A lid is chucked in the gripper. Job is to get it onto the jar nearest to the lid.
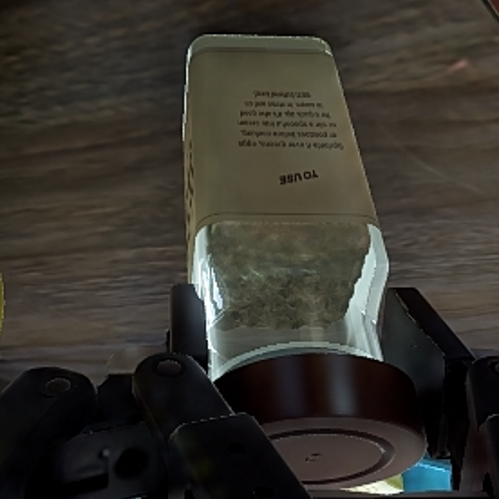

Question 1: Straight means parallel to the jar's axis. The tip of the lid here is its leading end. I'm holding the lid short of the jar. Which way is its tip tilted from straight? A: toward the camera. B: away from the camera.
A
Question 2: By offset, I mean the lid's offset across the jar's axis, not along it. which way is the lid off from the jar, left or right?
right
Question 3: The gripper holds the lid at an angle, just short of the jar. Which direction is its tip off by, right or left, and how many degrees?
Right, 2 degrees
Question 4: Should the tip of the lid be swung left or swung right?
It should be swung left.
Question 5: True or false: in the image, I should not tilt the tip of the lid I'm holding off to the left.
False
